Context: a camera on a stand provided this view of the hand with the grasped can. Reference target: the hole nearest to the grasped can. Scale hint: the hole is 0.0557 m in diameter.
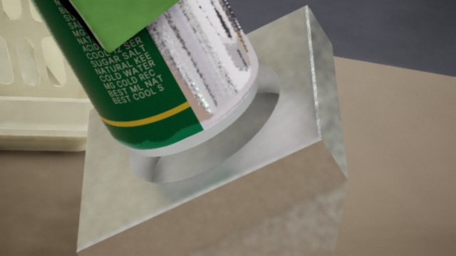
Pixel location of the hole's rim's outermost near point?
(228, 157)

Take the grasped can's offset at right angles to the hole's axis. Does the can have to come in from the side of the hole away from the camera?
Yes

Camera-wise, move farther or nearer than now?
Nearer

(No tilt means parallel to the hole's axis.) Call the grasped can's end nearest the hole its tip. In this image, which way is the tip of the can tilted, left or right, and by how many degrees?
Left, 4.3 degrees

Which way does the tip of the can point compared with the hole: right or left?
Left

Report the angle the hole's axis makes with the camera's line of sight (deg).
60.8°

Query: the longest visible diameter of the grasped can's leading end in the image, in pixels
149 px

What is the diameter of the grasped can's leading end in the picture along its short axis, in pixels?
67 px

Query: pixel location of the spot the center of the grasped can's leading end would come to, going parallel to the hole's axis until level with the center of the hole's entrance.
(198, 118)

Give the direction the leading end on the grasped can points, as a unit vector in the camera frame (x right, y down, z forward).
[0.43, 0.77, 0.47]

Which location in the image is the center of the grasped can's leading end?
(192, 110)

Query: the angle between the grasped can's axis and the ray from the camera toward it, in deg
63.1°

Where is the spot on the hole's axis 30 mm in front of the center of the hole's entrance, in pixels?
(156, 52)

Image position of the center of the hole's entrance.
(203, 121)

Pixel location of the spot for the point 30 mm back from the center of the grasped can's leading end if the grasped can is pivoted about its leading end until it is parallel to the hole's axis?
(144, 41)

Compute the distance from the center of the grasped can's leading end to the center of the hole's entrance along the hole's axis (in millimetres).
3.7 mm

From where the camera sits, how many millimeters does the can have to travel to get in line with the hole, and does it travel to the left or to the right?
1.0 mm, to the right

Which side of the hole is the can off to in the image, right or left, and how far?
Left, 1.0 mm

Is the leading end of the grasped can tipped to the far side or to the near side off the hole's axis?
near side

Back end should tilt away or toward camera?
toward
